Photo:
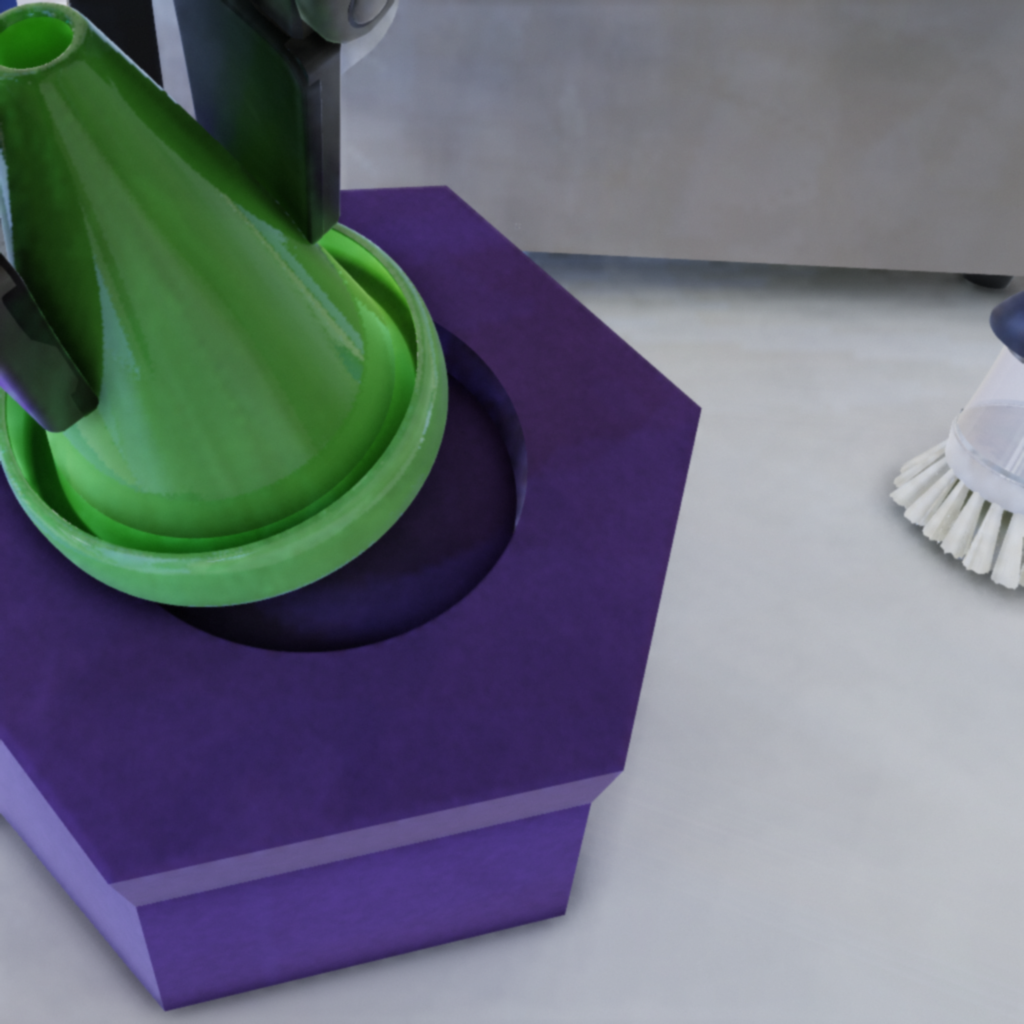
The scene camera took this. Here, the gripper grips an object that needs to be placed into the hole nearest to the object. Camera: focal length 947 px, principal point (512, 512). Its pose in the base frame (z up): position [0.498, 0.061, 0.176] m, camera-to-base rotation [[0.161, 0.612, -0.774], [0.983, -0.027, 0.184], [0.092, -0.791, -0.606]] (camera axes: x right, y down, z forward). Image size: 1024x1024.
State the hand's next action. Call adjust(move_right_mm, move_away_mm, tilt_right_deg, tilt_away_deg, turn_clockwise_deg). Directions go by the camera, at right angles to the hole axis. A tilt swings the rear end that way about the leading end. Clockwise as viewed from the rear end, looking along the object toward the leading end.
adjust(12.4, -2.7, 12, 3, 0)
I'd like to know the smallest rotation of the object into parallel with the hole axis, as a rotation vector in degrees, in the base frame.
[-10, -4, 4]
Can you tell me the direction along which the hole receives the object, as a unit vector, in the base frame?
[-0.38, -0.02, -0.92]
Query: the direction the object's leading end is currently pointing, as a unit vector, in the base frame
[-0.43, 0.18, -0.88]
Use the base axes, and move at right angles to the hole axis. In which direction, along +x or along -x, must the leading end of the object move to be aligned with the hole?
+x
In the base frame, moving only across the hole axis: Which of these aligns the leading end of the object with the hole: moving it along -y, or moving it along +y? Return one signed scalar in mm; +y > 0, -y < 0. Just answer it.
12.5
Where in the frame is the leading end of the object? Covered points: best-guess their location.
(239, 410)
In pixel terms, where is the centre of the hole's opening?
(317, 450)
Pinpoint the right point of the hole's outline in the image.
(525, 438)
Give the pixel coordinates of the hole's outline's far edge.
(300, 288)
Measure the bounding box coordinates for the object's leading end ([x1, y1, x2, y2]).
[26, 245, 447, 609]
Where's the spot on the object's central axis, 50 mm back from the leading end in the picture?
(118, 187)
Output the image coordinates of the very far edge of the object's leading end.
(227, 247)
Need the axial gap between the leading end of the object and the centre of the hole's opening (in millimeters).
9.5 mm
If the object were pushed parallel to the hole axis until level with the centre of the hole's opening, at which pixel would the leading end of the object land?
(243, 442)
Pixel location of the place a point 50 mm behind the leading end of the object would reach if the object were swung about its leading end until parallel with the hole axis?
(205, 166)
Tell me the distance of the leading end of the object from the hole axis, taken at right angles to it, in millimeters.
12.7 mm
